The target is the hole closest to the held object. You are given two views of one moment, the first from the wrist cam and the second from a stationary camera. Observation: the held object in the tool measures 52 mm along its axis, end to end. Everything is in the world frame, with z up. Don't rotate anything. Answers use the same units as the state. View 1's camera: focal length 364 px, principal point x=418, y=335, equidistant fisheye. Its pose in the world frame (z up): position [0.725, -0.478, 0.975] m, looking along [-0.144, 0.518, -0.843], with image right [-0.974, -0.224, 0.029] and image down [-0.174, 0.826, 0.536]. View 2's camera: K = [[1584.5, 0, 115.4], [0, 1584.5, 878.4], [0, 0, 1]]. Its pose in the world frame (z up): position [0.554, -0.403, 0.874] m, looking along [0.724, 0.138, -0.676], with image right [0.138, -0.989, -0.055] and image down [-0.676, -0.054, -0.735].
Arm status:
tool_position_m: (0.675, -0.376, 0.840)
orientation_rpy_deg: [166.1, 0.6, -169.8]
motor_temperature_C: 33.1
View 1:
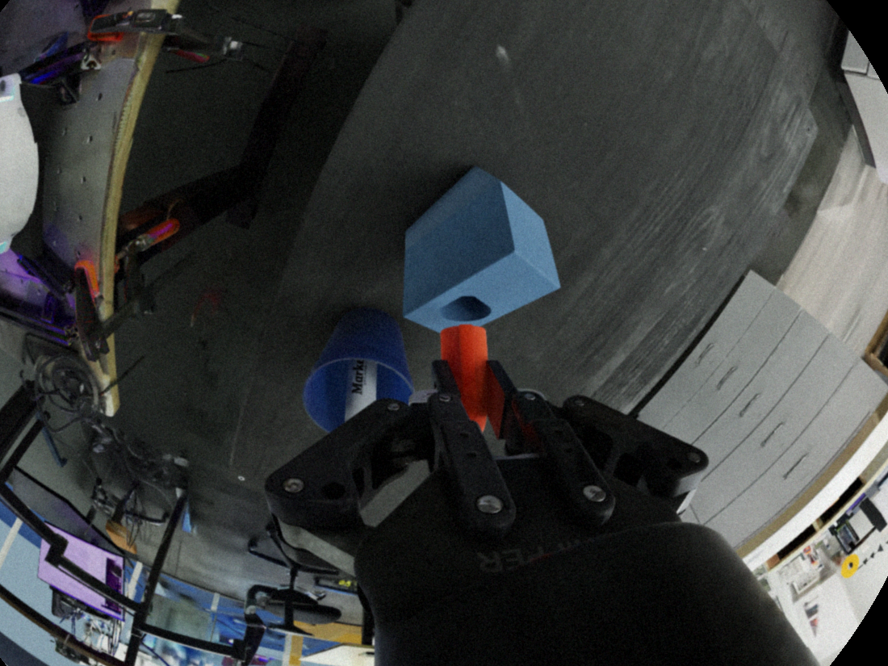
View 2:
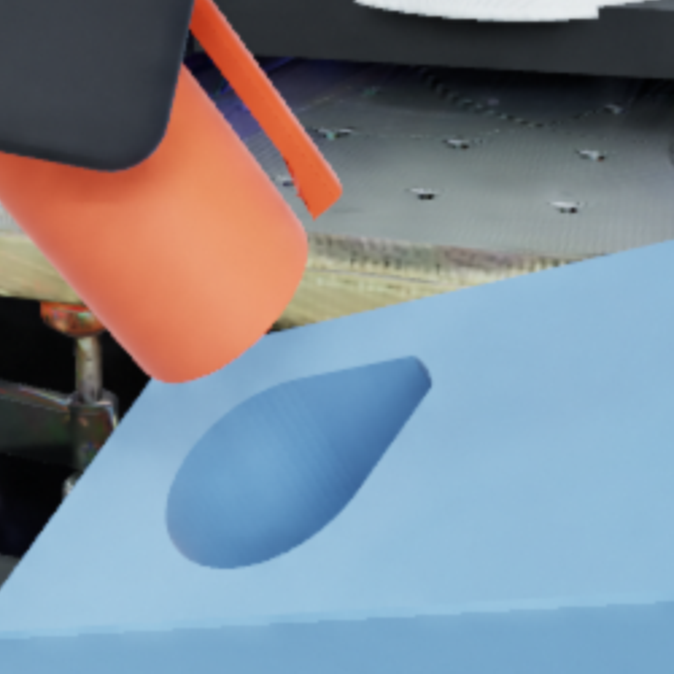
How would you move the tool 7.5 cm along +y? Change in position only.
(0.000, 0.075, 0.000)
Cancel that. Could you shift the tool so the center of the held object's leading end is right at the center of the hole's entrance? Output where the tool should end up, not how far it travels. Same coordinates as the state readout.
(0.673, -0.380, 0.826)
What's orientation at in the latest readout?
[166.1, 0.6, -169.8]
